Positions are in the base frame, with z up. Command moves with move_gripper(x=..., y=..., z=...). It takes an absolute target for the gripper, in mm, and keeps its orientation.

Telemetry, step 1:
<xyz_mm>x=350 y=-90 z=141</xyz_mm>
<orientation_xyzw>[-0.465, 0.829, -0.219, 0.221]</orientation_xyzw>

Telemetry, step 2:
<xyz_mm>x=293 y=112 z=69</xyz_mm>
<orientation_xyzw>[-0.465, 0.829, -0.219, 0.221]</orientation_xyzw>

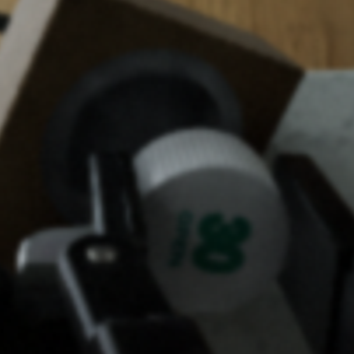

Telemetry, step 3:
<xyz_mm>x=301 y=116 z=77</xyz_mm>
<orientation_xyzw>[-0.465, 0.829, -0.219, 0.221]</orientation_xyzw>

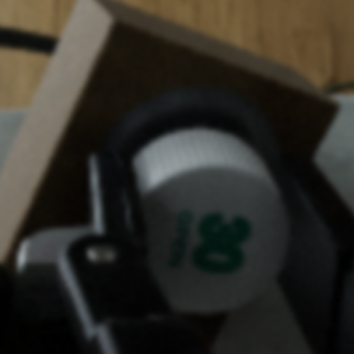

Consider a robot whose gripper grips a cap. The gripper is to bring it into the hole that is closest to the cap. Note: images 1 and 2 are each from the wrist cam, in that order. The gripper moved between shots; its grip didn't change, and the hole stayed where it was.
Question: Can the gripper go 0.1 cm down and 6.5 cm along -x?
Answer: move_gripper(x=236, y=116, z=76)
